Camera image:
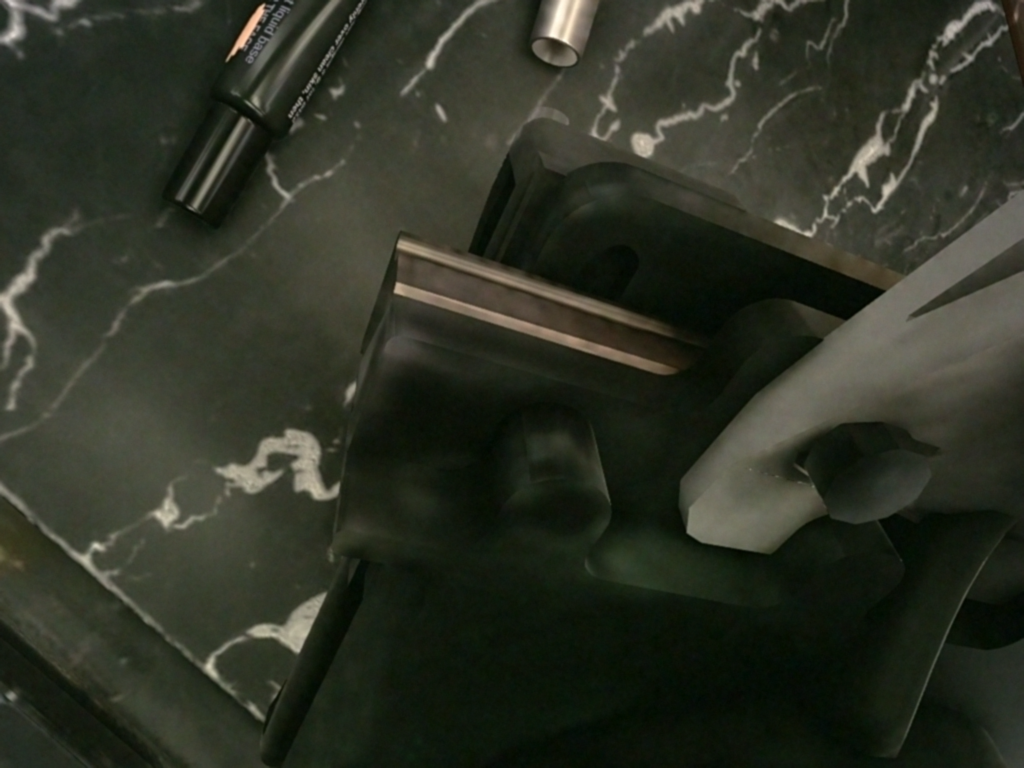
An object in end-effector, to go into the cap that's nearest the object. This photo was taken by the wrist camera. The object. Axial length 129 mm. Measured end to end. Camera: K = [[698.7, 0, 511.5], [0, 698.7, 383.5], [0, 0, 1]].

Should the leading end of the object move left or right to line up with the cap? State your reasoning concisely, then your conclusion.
Leading end at [548, 118], cap at [554, 53]
Gap along the axis ≈ 16.5 mm
Pushed straight in, it lands at [567, 56]
Its miss has a component of 13.7 px right
Scale that way ≈ 3.93 px/mm
Offset = 13.7 / 3.93 = 3.5 mm
Final answer: Left
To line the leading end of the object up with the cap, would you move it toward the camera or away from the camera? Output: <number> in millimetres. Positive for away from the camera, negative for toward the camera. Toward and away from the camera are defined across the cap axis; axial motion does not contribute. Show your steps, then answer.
Leading end at [548, 118], cap at [554, 53]
Gap along the axis ≈ 16.5 mm
Pushed straight in, it lands at [567, 56]
Its miss has a component of 0.7 px toward the camera
Scale that way ≈ 1.93 px/mm
Offset = 0.7 / 1.93 = 0.4 mm
Final answer: 0.4
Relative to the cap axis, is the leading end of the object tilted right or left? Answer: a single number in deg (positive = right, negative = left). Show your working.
Leading end at [548, 118]
10 mm back along its center line: [539, 154]
If it were straight, that would be at [537, 155]
The difference has a component of 2.0 px right
At about 3.95 px/mm, that's 2.0 / 3.95 = 0.5 mm
Its tail end leans asin(0.5 / 10) = 3° that way, so its leading end points left
Final answer: -3
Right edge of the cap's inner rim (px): [576, 60]
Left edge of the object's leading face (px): [528, 112]
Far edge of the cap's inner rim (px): [551, 63]
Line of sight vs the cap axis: 64°
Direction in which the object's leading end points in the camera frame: [0.23, -0.96, 0.13]
